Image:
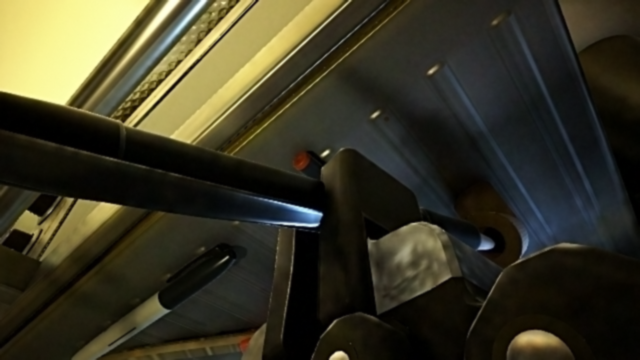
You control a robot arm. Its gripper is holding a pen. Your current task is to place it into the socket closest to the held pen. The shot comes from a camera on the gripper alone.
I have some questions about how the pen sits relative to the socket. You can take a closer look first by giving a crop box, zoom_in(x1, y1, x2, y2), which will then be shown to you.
zoom_in(440, 190, 540, 290)
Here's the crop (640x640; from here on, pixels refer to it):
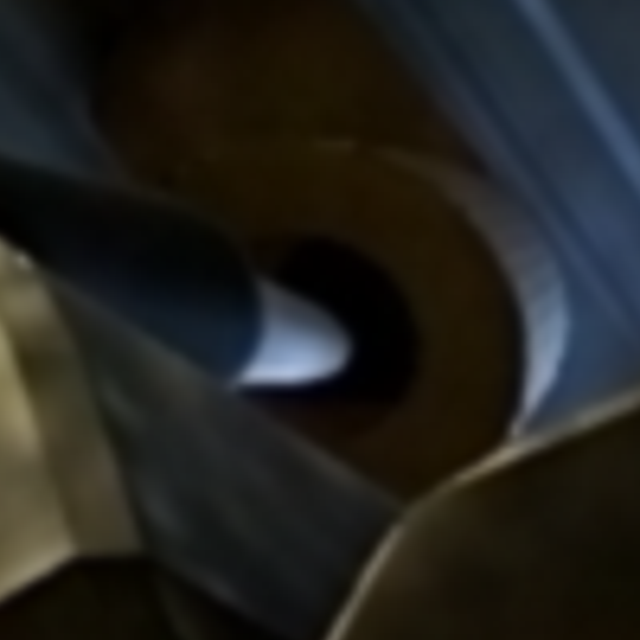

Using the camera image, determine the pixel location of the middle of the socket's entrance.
[300, 339]

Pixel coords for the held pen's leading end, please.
[323, 346]

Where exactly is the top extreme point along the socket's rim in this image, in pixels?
[295, 232]

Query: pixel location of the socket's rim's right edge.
[417, 343]

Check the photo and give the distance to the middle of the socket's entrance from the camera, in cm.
14.6 cm

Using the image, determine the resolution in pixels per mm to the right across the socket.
19.6

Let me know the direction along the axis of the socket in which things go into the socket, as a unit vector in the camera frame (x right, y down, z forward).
[0.52, 0.09, 0.85]

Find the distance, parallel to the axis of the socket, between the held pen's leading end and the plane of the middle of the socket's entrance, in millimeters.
Unclear from nearly end-on: about 1 to 17 mm. A look from the side would settle it.

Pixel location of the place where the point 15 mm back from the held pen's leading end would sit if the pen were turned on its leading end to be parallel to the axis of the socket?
[282, 364]

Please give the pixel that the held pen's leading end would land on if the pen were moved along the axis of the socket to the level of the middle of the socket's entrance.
[334, 341]

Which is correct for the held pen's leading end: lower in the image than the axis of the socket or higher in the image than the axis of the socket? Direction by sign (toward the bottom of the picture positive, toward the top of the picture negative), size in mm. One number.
0

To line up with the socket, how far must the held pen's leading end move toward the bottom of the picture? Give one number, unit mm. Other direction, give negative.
0

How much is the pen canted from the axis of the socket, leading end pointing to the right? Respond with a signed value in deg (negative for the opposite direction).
14

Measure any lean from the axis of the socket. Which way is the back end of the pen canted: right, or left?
It's canted left.

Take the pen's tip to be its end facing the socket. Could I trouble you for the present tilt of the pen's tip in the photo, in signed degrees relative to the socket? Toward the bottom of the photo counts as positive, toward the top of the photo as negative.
+8°

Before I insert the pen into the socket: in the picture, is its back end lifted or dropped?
Lifted

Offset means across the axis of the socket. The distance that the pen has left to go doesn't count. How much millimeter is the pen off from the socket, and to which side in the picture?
2 mm to the right
